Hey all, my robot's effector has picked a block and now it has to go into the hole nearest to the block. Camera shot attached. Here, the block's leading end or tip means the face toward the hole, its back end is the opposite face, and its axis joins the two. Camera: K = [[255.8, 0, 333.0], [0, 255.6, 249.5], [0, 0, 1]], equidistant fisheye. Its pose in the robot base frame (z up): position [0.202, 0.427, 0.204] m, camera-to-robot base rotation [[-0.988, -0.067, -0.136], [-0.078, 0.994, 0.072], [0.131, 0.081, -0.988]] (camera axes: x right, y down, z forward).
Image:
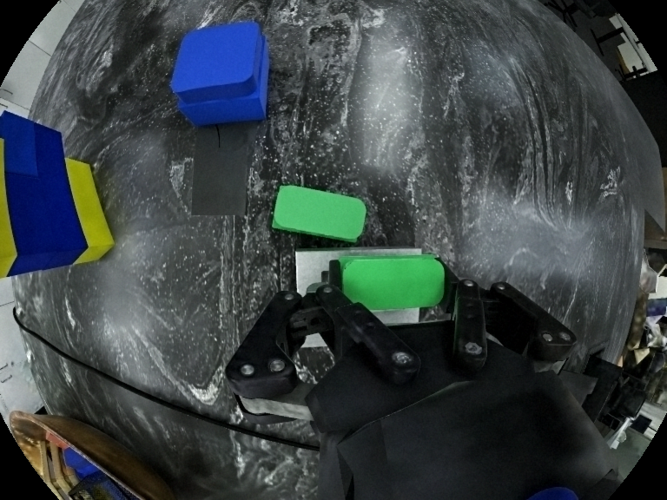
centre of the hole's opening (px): x=366, y=291
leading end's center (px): x=383, y=277
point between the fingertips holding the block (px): x=384, y=268
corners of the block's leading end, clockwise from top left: x=338, y=256, x=425, y=254, x=425, y=297, x=339, y=300
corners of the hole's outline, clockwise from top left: x=321, y=270, x=407, y=267, x=405, y=309, x=322, y=315
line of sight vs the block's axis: 12 degrees
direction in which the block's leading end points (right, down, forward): [0.02, 0.00, 1.00]
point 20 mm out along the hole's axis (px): x=373, y=298
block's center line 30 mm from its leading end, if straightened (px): x=399, y=287
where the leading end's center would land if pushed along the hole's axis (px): x=380, y=275
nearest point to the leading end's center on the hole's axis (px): x=368, y=293

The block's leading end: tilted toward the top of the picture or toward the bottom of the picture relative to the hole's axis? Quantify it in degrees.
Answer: down, 5 degrees

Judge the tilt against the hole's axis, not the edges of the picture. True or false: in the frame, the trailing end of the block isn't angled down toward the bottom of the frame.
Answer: True

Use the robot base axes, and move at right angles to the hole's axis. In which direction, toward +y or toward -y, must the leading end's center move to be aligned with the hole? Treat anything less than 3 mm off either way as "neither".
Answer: +y

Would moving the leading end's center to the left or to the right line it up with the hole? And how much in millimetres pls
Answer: left, 11 mm

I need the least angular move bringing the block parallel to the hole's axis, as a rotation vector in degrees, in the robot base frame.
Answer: [-4, -9, 0]

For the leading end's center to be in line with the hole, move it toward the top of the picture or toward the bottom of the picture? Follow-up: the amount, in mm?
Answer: down, 11 mm

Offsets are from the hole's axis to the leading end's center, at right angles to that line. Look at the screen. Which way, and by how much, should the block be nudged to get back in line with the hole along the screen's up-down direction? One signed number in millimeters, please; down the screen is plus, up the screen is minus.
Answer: +11 mm

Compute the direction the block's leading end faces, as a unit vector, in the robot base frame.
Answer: [-0.15, 0.07, -0.99]

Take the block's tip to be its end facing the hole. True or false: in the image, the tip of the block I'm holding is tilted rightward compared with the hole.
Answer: True

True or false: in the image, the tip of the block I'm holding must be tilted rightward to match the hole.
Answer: False

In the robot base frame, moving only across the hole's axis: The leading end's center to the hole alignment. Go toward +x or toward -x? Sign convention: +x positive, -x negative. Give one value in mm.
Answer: 10
